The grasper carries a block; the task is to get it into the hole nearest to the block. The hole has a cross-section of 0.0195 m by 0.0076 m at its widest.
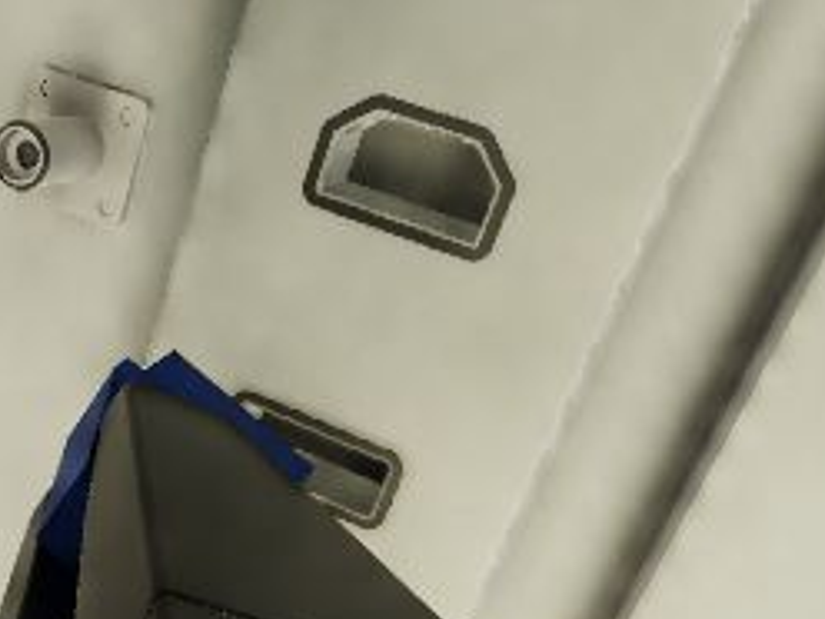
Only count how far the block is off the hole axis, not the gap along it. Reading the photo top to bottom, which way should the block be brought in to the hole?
Toward the bottom

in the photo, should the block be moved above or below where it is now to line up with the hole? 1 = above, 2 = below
2

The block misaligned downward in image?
No

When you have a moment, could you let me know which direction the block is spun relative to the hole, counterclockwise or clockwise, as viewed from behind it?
Clockwise
